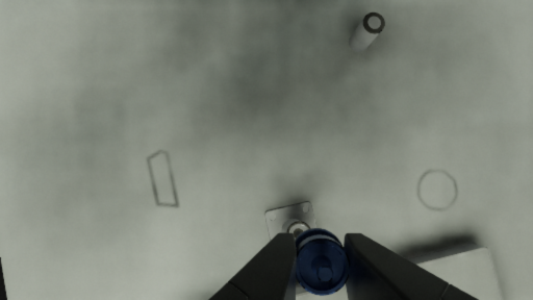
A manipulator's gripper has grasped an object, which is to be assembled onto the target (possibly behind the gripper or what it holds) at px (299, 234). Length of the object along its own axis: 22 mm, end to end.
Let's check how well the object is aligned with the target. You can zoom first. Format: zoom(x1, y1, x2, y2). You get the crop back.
zoom(270, 190, 380, 300)
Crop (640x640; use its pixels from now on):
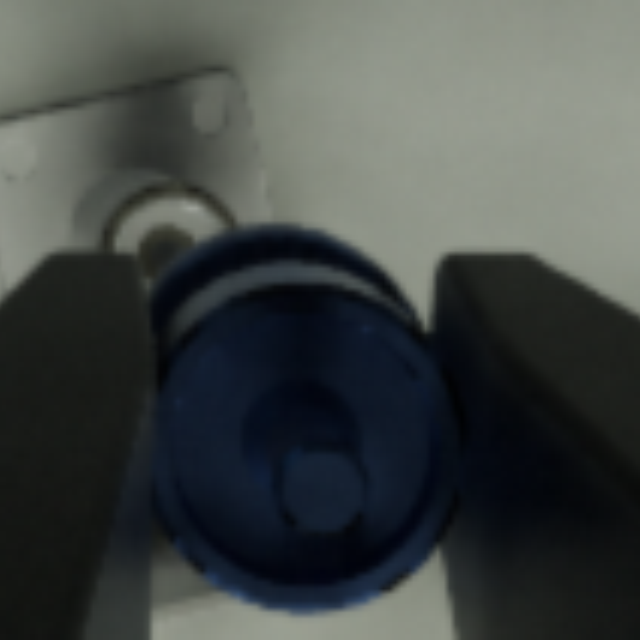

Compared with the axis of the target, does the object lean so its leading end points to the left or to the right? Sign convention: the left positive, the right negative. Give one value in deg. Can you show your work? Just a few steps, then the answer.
Leading end at [273, 378]
20 mm back along its center line: [317, 477]
If it were straight, that would be at [375, 452]
The difference has a component of 57.5 px to the left
At about 25.55 px/mm, that's 57.5 / 25.55 = 2.3 mm
Its tail end leans asin(2.3 / 20) = 7° that way, so its leading end points to the right
=> -7

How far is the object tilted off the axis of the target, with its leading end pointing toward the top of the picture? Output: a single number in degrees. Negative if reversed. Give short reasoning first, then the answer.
Leading end at [273, 378]
20 mm back along its center line: [317, 477]
If it were straight, that would be at [375, 452]
The difference has a component of 24.3 px toward the bottom of the picture
At about 26.58 px/mm, that's 24.3 / 26.58 = 0.9 mm
Its tail end leans asin(0.9 / 20) = 3° that way, so its leading end points toward the top of the picture
=> 3

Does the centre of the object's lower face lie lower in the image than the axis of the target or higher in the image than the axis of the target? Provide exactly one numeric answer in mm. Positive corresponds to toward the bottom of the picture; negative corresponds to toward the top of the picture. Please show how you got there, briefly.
Leading end at [273, 378], target at [173, 259]
Gap along the axis ≈ 21.7 mm
Pushed straight on, it lands at [197, 321]
Its miss has a component of 62.8 px toward the bottom of the picture
Scale that way ≈ 18.17 px/mm
Offset = 62.8 / 18.17 = 3.5 mm
=> 3.5

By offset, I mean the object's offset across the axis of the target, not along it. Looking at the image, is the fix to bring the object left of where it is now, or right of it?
The fix is to bring it left.

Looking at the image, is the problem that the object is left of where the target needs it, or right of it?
It's right of it.

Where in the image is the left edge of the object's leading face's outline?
[118, 376]

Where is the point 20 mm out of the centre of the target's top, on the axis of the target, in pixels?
[238, 299]

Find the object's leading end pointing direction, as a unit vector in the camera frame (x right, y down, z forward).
[0.04, 0.06, 1.00]

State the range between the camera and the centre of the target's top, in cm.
13.7 cm

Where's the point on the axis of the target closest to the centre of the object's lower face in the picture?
[245, 303]

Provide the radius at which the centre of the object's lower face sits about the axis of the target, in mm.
3.7 mm
